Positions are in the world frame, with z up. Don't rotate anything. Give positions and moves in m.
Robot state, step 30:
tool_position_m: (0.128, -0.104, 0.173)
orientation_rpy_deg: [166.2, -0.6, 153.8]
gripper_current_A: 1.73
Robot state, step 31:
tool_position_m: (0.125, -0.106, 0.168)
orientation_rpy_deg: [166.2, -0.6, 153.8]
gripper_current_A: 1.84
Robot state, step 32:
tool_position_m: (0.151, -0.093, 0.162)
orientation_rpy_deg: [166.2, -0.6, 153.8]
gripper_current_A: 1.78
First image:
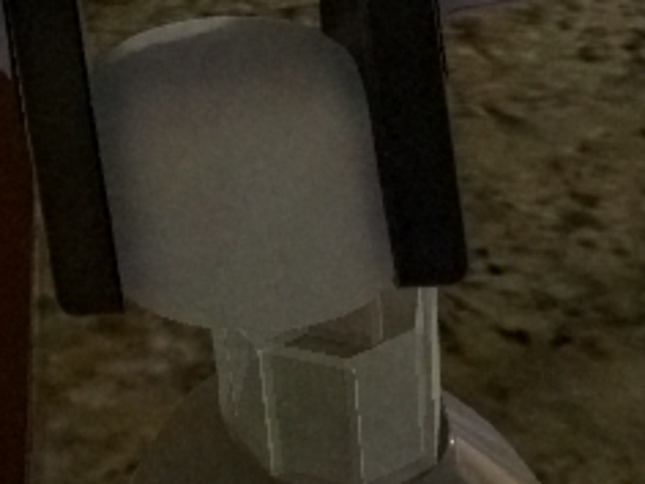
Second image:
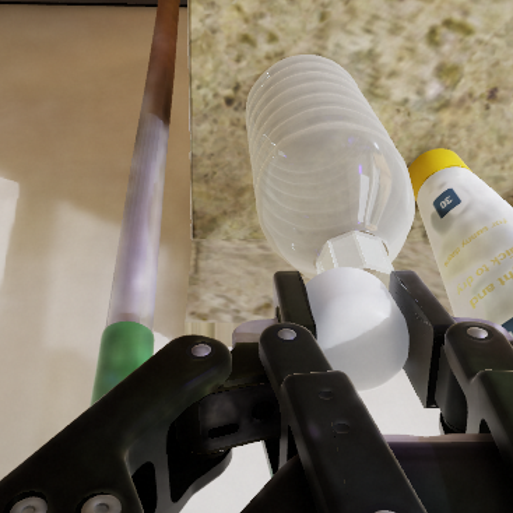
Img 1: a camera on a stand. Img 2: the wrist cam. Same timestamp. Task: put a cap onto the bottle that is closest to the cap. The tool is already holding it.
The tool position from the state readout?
(0.151, -0.093, 0.162)

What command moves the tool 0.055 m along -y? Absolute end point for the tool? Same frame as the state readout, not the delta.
(0.151, -0.148, 0.162)

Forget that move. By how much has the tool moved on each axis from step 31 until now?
(0.026, 0.013, -0.006)
